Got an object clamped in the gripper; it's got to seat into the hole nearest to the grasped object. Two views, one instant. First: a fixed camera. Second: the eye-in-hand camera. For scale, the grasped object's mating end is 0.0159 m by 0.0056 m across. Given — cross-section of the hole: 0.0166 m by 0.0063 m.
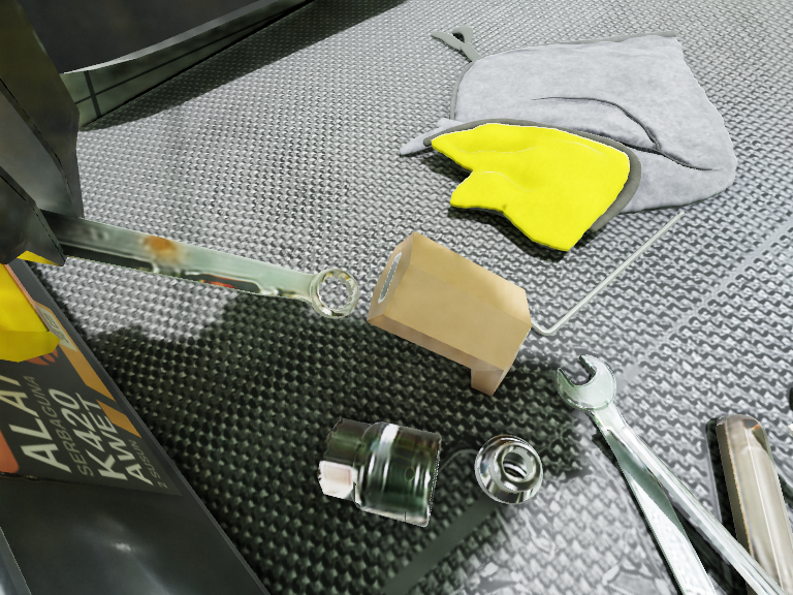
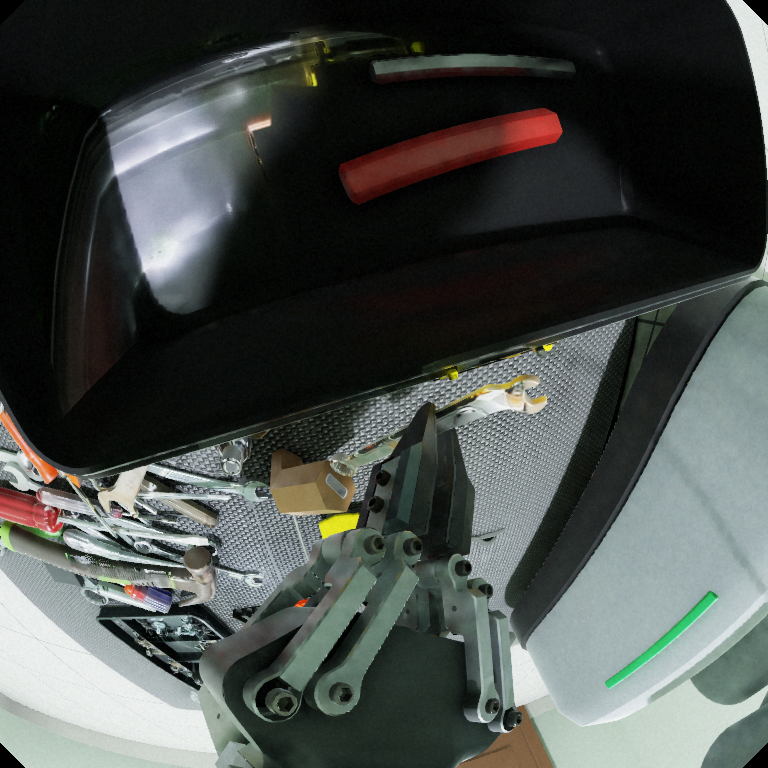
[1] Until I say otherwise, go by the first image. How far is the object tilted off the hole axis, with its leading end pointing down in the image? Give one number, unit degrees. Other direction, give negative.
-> -10
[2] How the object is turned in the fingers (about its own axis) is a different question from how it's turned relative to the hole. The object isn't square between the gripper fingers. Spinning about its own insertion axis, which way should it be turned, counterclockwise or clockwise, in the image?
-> counterclockwise
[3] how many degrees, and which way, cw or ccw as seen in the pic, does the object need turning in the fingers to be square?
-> 5° ccw
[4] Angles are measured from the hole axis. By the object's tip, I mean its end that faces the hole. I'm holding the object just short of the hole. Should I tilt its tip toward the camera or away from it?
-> Toward the camera.
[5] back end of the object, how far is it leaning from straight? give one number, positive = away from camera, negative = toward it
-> -10°
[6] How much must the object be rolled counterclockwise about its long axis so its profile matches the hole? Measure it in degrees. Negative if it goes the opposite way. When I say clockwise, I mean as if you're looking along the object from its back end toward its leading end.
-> -1
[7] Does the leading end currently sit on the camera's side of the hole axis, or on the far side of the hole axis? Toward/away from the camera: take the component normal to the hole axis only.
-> far side
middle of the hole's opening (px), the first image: [389, 277]
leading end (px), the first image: [357, 299]
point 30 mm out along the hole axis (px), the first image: [303, 235]
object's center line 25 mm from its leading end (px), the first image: [280, 280]
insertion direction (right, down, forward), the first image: [0.87, 0.42, 0.26]
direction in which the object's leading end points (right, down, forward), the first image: [0.88, 0.23, 0.42]
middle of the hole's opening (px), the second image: [336, 486]
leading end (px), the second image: [336, 467]
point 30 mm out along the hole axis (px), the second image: [376, 479]
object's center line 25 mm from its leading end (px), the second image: [361, 458]
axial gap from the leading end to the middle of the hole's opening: 6 mm
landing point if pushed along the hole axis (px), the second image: [329, 469]
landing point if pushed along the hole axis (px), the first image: [374, 306]
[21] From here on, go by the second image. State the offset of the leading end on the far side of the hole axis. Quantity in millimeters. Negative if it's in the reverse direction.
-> -3
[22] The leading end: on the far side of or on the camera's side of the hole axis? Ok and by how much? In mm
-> 3 mm to the camera's side
